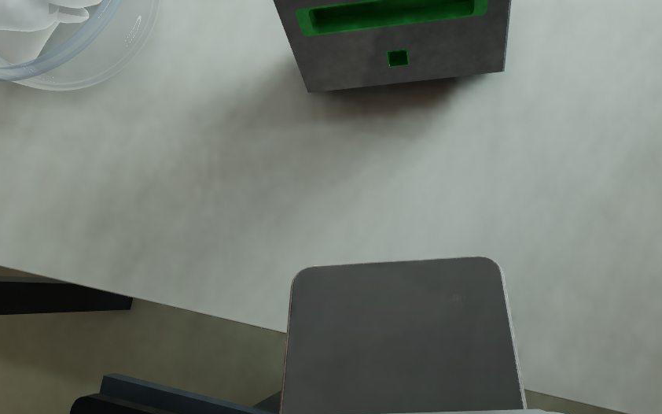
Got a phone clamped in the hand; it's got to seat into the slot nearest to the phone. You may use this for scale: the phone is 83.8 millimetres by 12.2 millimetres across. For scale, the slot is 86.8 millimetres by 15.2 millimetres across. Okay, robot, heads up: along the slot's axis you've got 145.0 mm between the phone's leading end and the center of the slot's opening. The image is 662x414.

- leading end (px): x=396, y=266
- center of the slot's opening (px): x=391, y=12
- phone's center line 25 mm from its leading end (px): x=398, y=322
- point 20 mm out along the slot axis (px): x=391, y=39
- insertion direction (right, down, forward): [-0.01, -0.90, 0.44]
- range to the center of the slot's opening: 29.3 cm
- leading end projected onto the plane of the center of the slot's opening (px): x=390, y=20
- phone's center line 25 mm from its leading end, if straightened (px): x=397, y=325
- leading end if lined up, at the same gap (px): x=396, y=261
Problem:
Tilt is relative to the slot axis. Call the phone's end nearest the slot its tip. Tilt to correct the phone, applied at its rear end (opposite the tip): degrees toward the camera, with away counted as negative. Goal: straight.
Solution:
-6°
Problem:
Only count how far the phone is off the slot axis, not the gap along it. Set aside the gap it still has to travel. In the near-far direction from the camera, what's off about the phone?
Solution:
It's too far from the camera.
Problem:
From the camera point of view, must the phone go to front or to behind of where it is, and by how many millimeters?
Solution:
To front, 4.9 mm
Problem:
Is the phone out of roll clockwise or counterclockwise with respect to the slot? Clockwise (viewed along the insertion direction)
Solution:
clockwise
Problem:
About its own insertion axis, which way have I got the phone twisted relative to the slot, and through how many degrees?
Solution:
Clockwise, through 3 degrees.
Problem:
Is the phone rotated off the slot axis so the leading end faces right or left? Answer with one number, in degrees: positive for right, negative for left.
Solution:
-1
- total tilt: 6 deg
